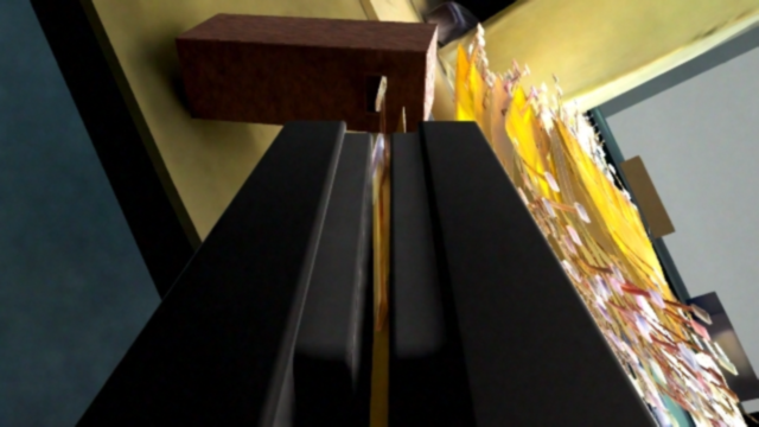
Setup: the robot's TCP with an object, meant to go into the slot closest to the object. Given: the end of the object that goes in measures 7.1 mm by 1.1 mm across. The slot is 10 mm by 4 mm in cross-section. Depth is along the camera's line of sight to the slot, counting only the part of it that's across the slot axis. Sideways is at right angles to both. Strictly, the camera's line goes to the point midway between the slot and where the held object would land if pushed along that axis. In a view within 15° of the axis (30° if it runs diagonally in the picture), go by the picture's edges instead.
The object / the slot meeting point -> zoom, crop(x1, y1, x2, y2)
crop(310, 30, 430, 150)
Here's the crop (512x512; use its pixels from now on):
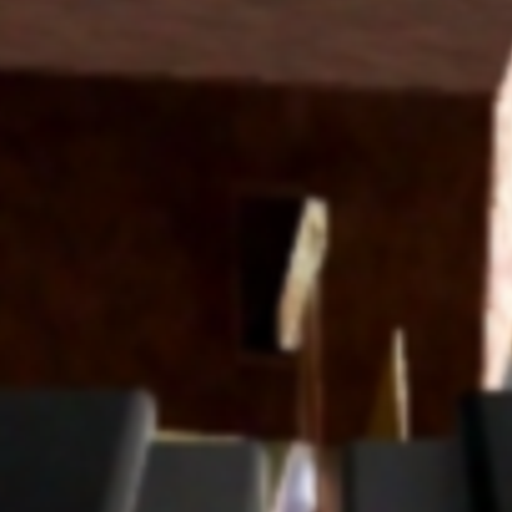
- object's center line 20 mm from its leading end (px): (301, 387)
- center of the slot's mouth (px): (270, 276)
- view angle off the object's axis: 20°
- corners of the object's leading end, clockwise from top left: (308, 197), (325, 201), (296, 310), (280, 306)
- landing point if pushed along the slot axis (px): (305, 248)

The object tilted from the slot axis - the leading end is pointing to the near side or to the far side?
far side

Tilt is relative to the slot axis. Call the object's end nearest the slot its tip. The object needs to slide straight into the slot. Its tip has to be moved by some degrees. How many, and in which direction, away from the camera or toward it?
5 degrees, toward the camera.
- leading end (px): (302, 254)

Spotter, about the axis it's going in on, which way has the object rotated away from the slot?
Clockwise

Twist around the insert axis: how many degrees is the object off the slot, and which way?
14°, clockwise
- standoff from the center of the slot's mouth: 0.1 cm

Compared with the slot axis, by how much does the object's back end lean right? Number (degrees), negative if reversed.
9

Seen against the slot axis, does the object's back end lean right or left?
right

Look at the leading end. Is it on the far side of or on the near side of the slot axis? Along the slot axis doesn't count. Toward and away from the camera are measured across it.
near side

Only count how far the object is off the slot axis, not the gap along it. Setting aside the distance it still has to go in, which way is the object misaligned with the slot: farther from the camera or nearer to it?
Nearer
